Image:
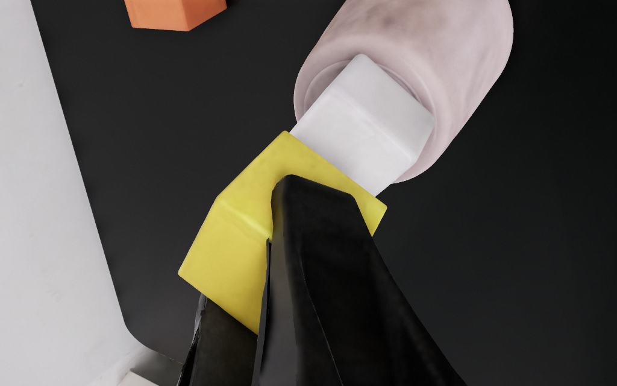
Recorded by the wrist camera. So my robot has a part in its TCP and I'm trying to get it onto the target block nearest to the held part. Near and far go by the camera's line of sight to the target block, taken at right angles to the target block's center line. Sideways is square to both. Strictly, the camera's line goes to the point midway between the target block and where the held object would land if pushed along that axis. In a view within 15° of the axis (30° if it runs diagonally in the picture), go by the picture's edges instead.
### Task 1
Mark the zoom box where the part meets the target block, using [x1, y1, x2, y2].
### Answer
[170, 20, 470, 320]
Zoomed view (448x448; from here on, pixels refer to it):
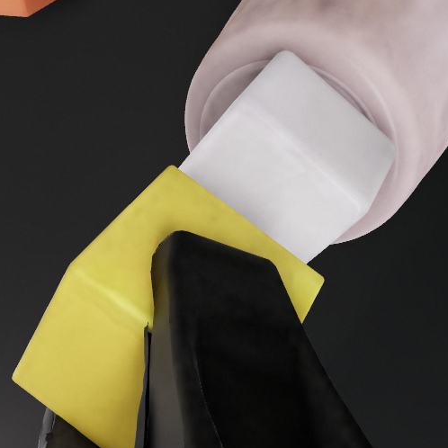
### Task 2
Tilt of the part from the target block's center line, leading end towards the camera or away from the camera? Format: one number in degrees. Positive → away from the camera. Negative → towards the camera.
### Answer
2
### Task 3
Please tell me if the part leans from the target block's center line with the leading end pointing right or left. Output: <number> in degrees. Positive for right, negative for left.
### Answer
1
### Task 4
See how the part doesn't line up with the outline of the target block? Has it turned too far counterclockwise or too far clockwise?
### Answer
counterclockwise
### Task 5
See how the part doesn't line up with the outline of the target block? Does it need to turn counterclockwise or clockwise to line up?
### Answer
clockwise
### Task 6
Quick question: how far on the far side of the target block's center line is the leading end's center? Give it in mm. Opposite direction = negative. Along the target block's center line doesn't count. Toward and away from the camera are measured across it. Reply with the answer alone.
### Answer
9
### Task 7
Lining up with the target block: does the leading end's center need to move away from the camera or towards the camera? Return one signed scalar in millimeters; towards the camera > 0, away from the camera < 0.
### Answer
9
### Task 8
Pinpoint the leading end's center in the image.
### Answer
[209, 275]
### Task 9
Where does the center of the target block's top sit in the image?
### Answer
[254, 206]
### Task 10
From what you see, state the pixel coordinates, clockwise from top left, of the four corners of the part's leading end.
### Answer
[172, 161], [330, 277], [242, 374], [107, 274]
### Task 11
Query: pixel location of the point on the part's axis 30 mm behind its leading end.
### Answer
[134, 376]
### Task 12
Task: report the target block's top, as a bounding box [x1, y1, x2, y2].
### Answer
[155, 99, 367, 296]
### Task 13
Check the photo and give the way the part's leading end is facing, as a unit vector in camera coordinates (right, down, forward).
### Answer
[0.41, -0.53, 0.74]
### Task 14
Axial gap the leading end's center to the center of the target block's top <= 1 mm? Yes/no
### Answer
no
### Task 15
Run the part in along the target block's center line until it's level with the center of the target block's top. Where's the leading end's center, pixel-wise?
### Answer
[238, 235]
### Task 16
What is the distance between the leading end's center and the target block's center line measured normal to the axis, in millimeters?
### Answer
9 mm
